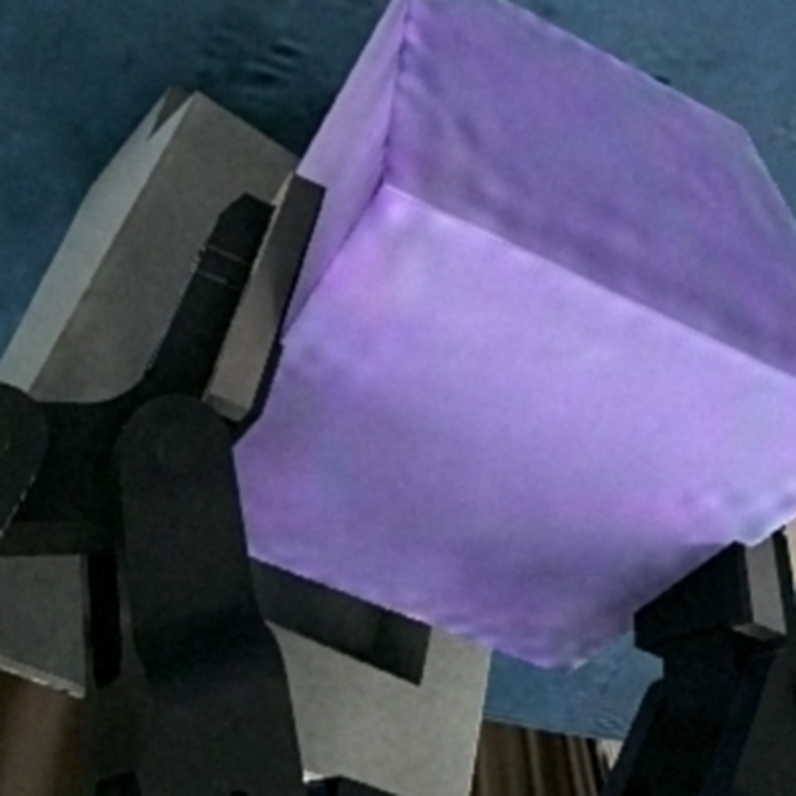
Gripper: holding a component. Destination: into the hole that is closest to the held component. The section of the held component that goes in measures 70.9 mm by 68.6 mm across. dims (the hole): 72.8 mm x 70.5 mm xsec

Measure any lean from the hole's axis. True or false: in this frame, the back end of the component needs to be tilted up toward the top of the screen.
False
